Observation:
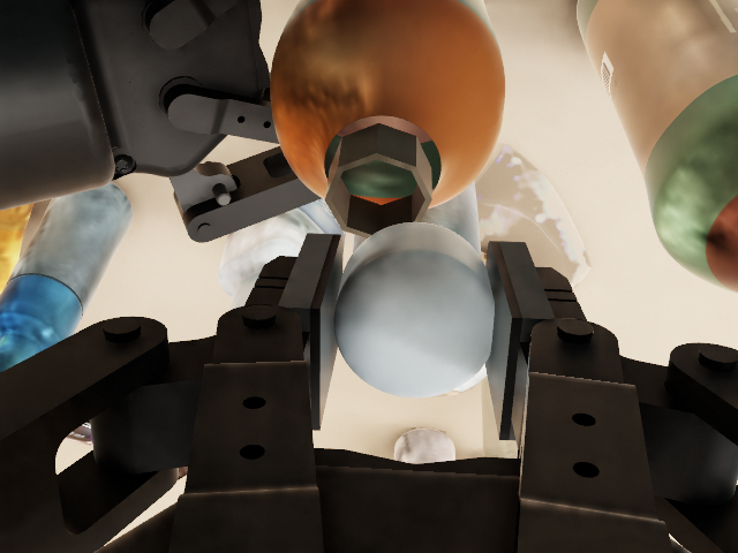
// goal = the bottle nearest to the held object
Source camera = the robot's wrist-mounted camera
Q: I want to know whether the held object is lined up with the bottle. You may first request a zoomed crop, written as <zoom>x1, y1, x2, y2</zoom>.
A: <zoom>280, 80, 630, 430</zoom>
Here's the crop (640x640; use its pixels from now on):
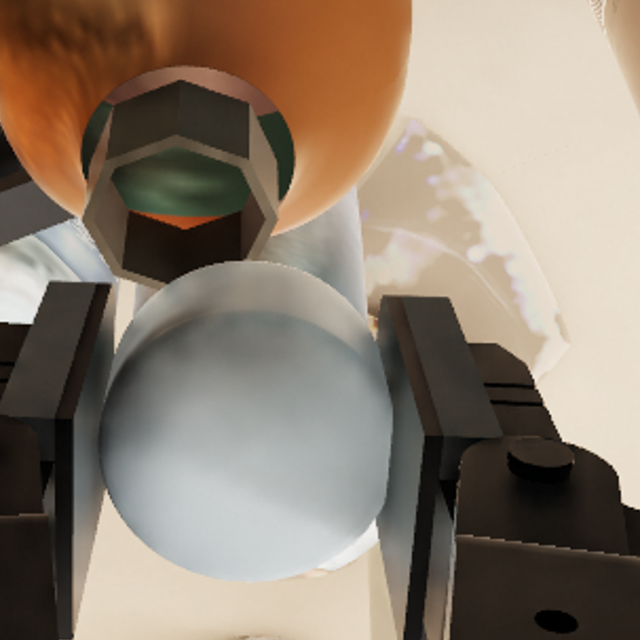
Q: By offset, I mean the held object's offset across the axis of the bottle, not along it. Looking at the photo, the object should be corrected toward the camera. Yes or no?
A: Yes
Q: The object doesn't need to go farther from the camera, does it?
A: No, it doesn't.
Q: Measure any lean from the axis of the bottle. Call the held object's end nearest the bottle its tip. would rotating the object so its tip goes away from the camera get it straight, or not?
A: no
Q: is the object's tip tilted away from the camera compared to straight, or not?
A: yes
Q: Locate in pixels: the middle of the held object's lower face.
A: (247, 386)
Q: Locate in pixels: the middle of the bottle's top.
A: (179, 220)
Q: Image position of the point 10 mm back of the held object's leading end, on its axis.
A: (247, 425)
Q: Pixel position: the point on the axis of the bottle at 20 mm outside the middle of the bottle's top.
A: (172, 319)
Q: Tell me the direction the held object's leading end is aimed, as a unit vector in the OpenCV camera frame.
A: [0.05, -0.38, 0.92]
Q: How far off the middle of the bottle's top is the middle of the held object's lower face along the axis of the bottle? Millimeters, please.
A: 30.2 mm
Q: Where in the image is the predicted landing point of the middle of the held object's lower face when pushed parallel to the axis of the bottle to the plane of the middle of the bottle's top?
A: (247, 229)
